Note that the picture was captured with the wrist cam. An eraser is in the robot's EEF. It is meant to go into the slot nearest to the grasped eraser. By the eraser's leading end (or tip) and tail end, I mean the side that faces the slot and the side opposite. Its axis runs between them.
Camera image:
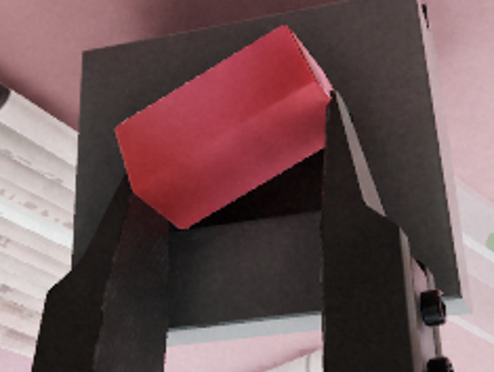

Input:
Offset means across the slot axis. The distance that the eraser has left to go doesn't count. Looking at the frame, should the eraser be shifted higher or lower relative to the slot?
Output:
Lower

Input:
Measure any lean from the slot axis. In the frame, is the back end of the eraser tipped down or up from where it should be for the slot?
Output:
up

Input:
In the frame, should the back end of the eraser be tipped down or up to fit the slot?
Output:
down

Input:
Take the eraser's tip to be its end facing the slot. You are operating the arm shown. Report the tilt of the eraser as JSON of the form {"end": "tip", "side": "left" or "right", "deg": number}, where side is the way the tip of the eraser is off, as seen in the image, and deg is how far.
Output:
{"end": "tip", "side": "right", "deg": 7}

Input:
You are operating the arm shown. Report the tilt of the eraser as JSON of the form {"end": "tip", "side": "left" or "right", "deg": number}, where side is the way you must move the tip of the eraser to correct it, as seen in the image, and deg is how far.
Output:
{"end": "tip", "side": "left", "deg": 7}

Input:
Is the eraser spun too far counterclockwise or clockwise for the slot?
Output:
Counterclockwise

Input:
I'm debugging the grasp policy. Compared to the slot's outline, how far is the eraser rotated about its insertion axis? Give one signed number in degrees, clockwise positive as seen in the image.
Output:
-22°

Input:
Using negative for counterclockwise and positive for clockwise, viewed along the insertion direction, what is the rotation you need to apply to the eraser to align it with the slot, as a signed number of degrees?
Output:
+22°

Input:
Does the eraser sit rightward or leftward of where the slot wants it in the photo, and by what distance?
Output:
Rightward, 2.9 mm

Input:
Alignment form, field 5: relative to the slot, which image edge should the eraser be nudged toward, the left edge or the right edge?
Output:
Left edge

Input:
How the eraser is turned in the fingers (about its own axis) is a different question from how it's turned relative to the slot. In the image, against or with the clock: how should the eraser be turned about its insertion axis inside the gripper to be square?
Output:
with the clock

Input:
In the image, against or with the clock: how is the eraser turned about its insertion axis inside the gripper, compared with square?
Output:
against the clock

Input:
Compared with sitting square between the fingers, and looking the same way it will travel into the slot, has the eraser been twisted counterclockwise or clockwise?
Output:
counterclockwise
